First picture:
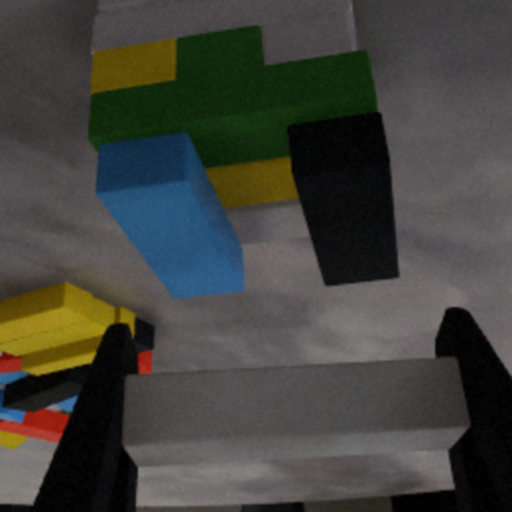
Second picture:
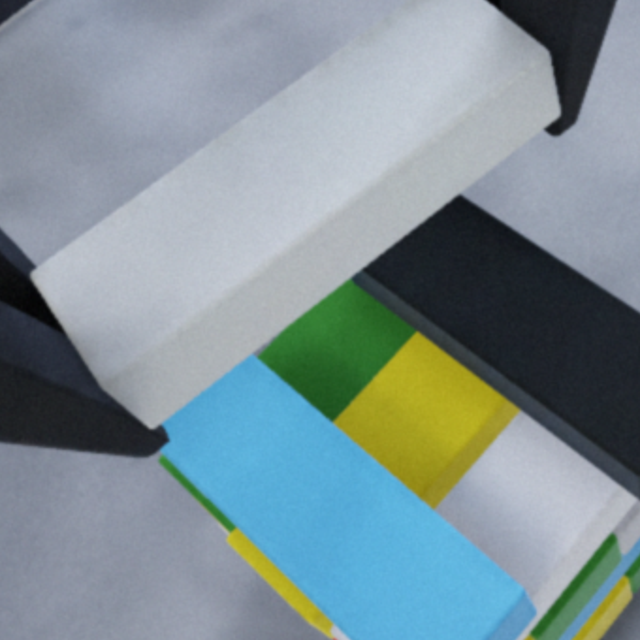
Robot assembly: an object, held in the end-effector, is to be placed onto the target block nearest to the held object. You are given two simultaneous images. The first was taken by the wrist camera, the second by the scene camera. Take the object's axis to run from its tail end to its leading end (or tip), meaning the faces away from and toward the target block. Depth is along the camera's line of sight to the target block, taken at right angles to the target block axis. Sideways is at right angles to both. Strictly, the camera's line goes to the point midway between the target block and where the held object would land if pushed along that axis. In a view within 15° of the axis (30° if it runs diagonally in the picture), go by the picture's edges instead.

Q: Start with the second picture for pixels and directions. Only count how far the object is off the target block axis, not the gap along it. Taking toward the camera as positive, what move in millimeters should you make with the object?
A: 5 mm
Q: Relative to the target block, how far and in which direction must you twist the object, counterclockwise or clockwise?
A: Twist it 9° counterclockwise.
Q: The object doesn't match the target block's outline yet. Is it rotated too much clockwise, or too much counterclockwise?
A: It's rotated too much clockwise.
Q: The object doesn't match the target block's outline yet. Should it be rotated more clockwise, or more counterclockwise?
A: It should be rotated more counterclockwise.
